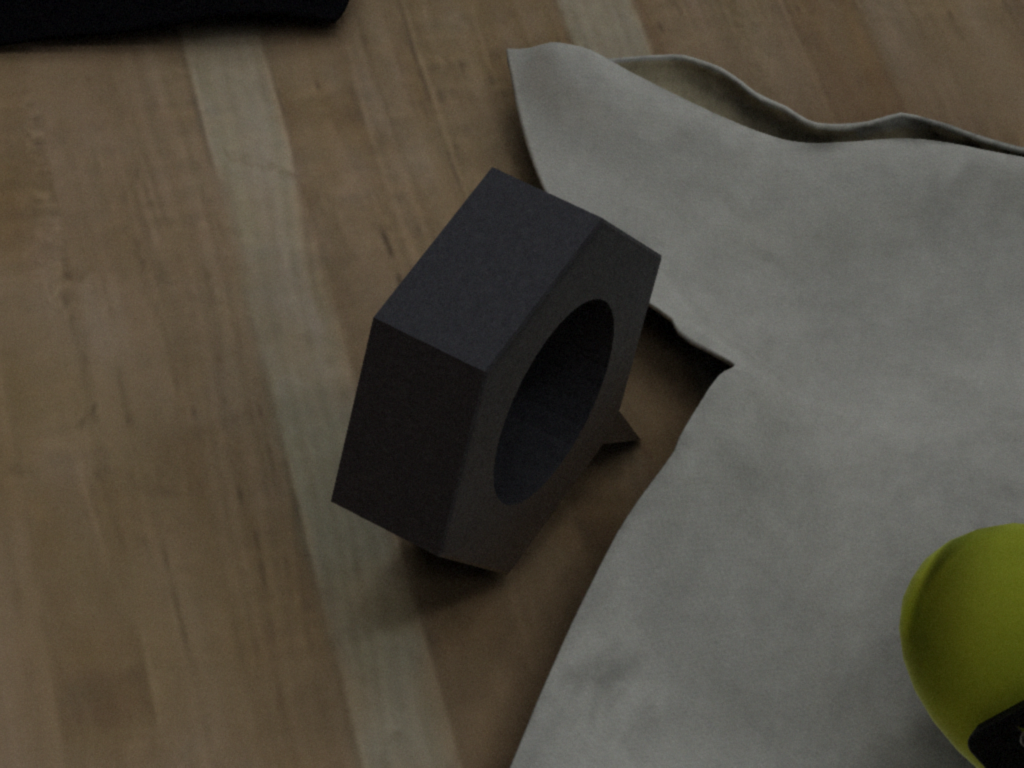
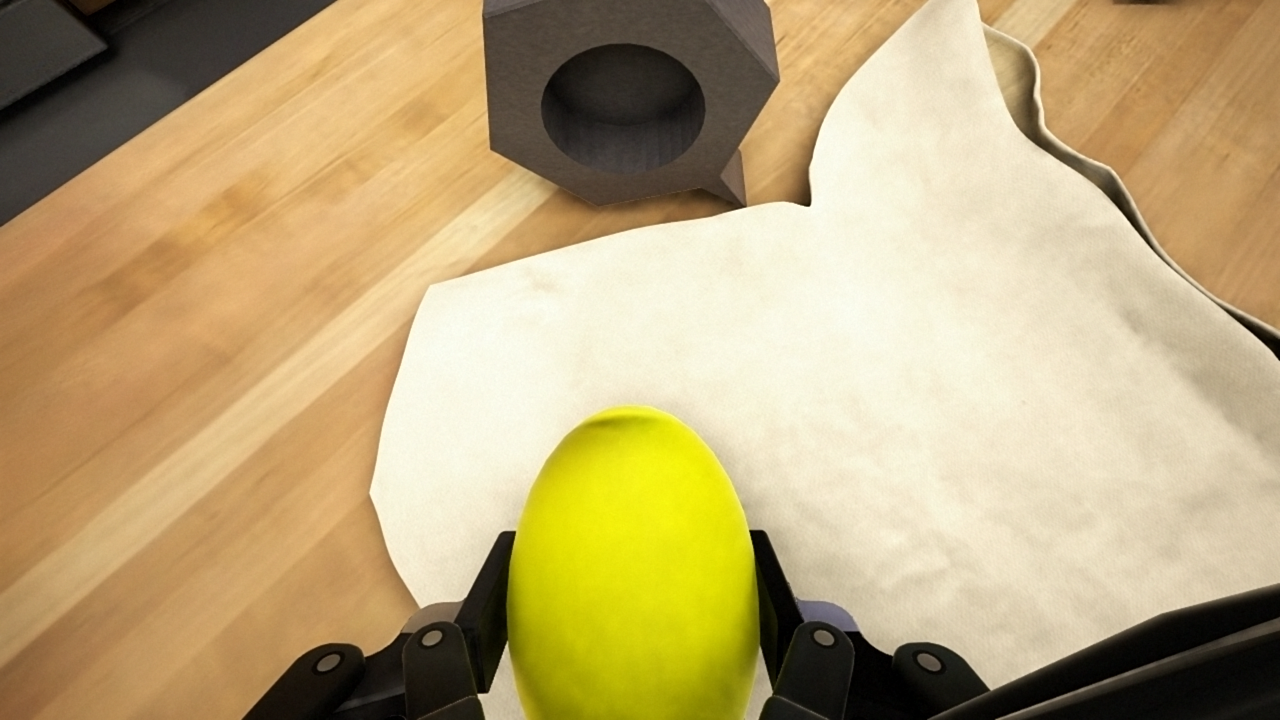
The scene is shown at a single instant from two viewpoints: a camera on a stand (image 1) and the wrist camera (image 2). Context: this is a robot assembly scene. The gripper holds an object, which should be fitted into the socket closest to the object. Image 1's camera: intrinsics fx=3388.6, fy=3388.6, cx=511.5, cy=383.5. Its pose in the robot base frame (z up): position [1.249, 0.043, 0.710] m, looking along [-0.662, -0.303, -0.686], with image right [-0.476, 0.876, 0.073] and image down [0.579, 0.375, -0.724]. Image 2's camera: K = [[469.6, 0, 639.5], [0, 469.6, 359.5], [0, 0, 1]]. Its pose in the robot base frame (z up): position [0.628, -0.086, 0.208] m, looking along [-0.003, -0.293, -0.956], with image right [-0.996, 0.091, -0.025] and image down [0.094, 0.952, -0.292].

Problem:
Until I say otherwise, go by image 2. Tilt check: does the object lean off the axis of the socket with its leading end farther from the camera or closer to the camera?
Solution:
Closer
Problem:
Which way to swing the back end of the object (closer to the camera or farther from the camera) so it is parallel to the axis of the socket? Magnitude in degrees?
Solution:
Closer, 6°
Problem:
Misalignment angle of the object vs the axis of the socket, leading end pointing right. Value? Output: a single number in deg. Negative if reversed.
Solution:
0
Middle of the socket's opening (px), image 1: [554, 402]
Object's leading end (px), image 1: [912, 577]
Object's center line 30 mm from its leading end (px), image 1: [1011, 634]
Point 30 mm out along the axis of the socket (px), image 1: [647, 447]
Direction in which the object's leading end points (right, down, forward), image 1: [-0.83, -0.48, 0.27]
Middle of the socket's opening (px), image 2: [623, 119]
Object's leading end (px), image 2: [629, 404]
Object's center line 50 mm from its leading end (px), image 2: [633, 573]
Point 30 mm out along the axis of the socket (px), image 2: [625, 185]
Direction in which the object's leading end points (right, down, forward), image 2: [-0.03, -0.98, 0.20]
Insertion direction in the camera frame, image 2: [-0.03, -0.96, 0.29]
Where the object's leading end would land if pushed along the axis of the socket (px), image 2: [623, 119]
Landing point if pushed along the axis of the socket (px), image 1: [554, 402]
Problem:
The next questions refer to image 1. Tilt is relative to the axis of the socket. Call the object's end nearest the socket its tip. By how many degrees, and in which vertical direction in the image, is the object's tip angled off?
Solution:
4° up
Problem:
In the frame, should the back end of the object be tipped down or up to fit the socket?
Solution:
up
